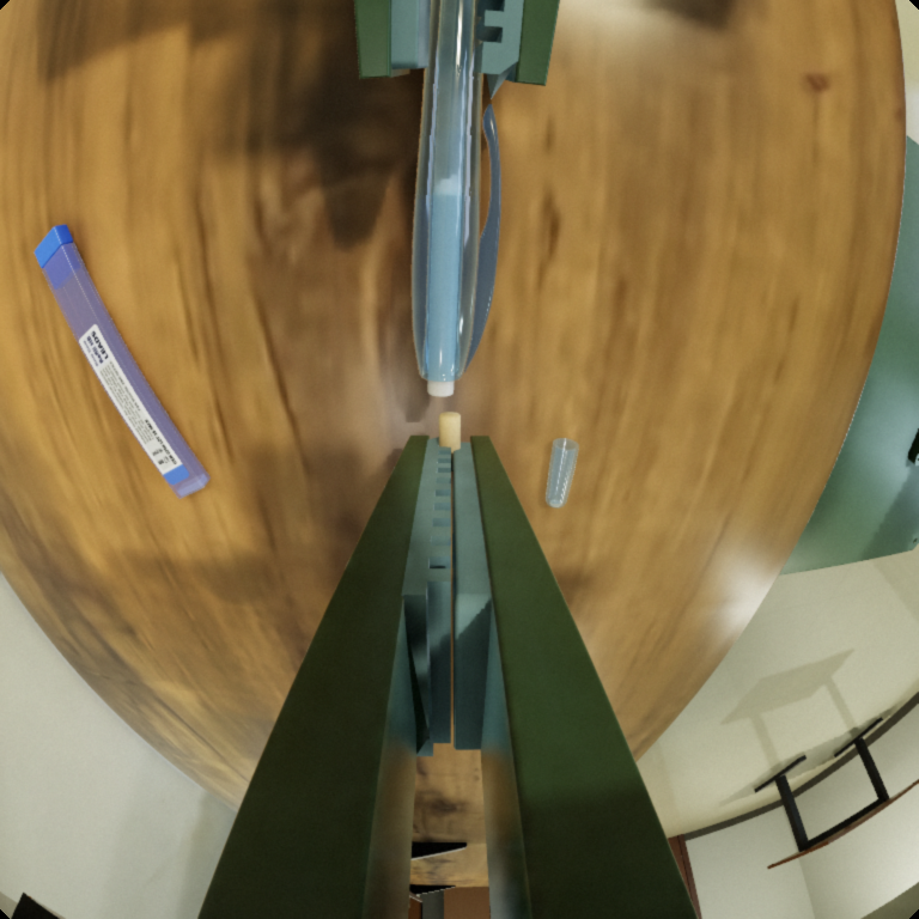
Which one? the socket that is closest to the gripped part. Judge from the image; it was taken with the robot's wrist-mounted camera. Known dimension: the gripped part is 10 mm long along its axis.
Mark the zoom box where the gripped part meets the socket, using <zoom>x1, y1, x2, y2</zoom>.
<zoom>380, 360, 500, 480</zoom>
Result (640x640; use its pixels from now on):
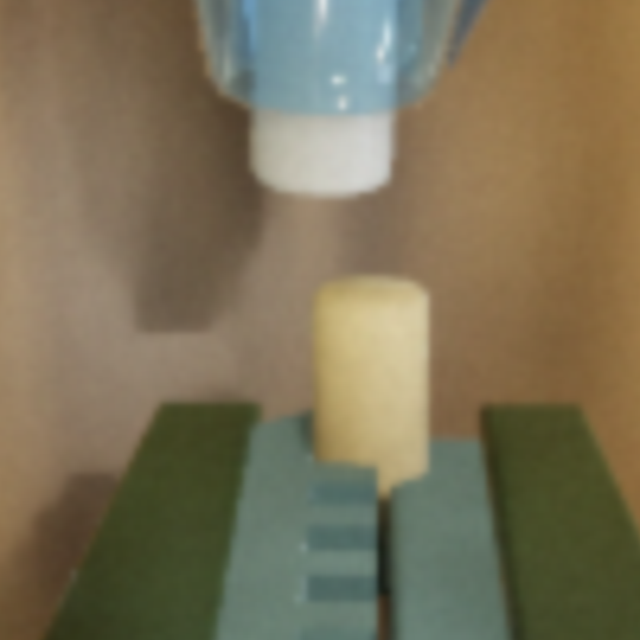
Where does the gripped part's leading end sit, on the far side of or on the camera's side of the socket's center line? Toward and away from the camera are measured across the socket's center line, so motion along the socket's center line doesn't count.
Camera's side
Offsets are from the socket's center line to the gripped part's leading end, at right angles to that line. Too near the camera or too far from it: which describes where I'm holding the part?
Too near the camera.
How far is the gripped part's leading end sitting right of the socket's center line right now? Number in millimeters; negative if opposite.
1.6
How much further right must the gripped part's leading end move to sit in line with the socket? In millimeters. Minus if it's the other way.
-1.6
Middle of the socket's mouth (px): (321, 174)
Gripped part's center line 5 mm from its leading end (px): (369, 444)
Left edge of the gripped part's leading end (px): (312, 288)
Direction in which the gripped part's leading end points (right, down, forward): [0.01, -0.94, -0.34]
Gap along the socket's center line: 2.9 mm
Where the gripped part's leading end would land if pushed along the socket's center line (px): (373, 197)
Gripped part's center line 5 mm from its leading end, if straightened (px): (366, 438)
